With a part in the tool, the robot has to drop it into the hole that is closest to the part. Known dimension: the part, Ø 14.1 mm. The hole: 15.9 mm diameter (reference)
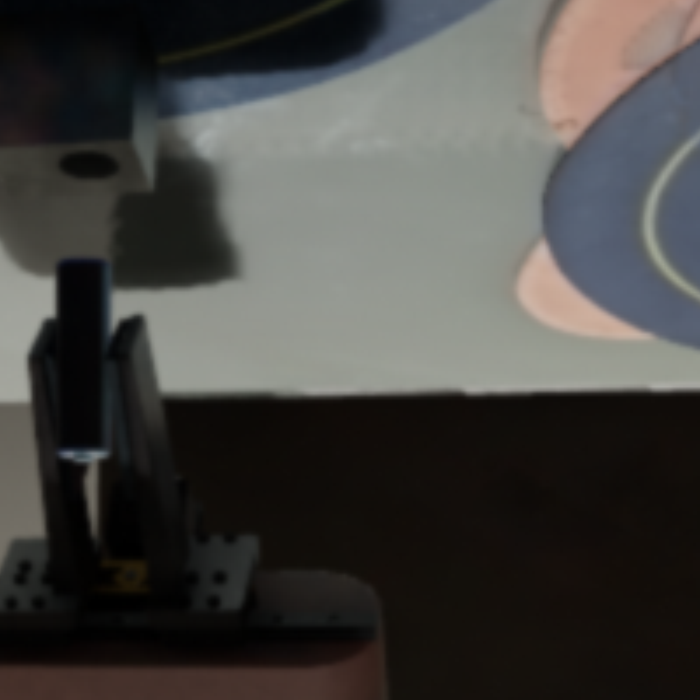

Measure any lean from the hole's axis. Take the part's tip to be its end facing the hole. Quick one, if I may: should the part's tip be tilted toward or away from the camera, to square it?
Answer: Away

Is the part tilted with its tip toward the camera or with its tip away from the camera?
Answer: It's tilted 12° with its tip toward the camera.

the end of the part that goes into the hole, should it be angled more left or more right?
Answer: right

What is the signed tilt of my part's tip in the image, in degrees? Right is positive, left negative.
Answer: -3°

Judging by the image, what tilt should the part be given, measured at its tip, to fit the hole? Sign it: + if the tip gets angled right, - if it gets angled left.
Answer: 3°
